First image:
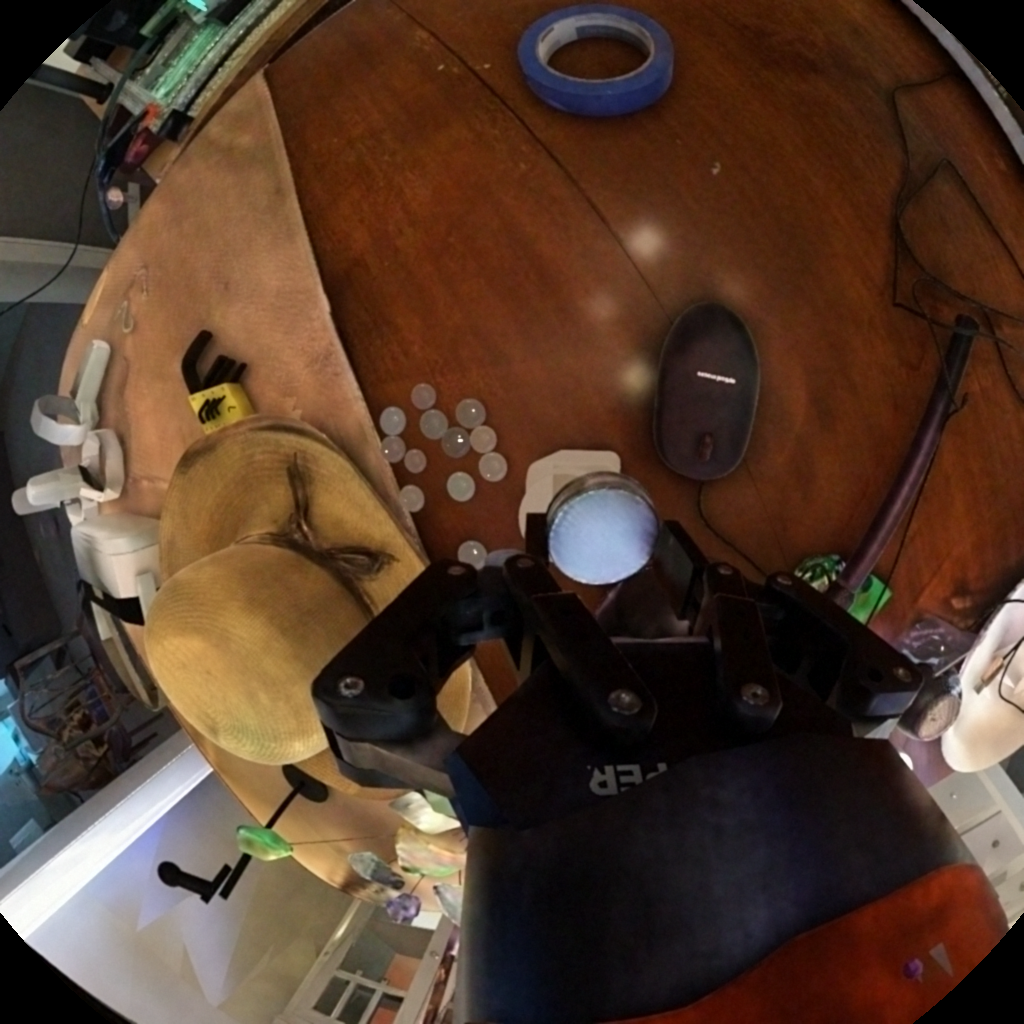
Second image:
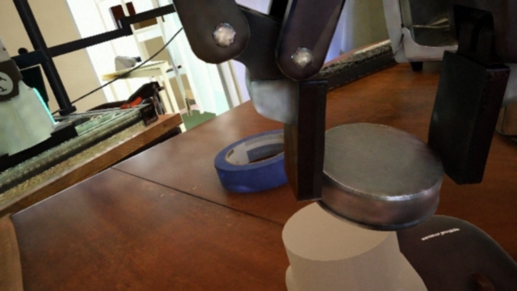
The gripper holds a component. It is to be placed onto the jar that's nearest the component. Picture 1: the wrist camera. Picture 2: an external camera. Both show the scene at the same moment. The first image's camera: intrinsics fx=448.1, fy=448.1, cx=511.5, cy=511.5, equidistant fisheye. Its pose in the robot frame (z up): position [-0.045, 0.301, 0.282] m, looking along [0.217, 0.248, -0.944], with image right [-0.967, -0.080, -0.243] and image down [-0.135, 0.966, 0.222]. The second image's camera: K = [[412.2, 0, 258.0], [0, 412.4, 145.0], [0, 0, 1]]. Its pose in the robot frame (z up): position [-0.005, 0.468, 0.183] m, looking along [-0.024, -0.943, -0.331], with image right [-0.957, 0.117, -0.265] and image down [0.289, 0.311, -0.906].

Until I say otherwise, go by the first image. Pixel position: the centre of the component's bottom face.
[599, 523]
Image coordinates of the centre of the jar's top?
[563, 519]
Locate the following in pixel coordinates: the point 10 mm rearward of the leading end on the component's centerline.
[603, 537]
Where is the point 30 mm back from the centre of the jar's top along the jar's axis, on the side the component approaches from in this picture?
[551, 540]
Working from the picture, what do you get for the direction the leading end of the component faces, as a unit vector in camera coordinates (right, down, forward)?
[0.02, -0.49, 0.87]
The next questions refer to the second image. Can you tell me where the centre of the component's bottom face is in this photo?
[370, 184]
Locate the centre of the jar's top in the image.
[335, 224]
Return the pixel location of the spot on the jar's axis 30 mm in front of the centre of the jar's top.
[316, 144]
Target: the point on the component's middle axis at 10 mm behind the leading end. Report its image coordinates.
[375, 160]
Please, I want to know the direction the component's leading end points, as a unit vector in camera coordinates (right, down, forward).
[-0.01, 0.83, 0.55]
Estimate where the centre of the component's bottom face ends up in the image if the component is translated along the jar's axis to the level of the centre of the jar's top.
[375, 207]
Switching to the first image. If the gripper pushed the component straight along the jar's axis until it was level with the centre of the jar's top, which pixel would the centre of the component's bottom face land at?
[601, 517]
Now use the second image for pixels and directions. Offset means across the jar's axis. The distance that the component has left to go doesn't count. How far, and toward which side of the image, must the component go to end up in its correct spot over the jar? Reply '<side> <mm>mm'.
left 14.2mm
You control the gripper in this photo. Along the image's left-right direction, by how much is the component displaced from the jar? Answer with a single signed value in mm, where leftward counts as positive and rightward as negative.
-14.2 mm
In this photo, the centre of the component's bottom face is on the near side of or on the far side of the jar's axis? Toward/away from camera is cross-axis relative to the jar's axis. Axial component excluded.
Far side
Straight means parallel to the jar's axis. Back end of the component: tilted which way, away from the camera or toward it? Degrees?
Toward the camera, 12°
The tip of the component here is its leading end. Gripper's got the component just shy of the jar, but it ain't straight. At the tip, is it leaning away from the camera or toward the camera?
Away
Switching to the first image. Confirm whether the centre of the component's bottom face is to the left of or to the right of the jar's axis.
Right
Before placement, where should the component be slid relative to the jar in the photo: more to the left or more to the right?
It should be slid more to the left.
